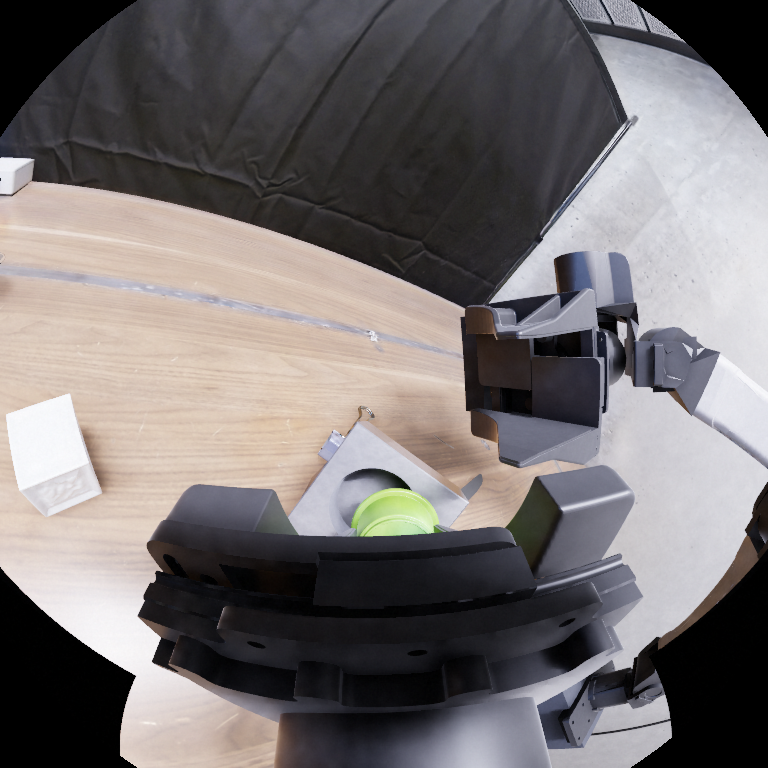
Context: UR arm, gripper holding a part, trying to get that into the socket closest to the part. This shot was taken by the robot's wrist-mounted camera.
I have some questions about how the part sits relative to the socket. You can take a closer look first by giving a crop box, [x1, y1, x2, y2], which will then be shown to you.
[290, 430, 530, 670]
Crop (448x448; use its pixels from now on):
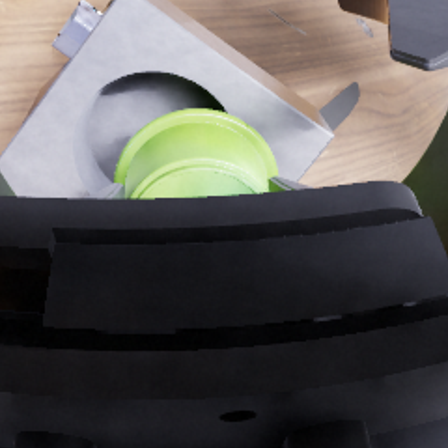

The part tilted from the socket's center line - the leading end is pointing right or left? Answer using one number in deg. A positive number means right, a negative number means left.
-5

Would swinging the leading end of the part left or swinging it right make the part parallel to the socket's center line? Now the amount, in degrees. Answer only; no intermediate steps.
right, 5°

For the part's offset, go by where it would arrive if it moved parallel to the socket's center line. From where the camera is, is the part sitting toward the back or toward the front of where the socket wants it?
back

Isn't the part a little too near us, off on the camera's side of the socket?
No
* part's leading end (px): [196, 185]
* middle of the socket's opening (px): [154, 152]
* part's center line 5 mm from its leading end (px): [196, 191]
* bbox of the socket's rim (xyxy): [73, 71, 238, 227]
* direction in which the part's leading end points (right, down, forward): [0.00, 0.10, 1.00]
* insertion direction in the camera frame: [0.09, 0.11, 0.99]
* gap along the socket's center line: 3.0 mm
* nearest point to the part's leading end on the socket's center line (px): [153, 155]
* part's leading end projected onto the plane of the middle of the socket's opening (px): [197, 182]
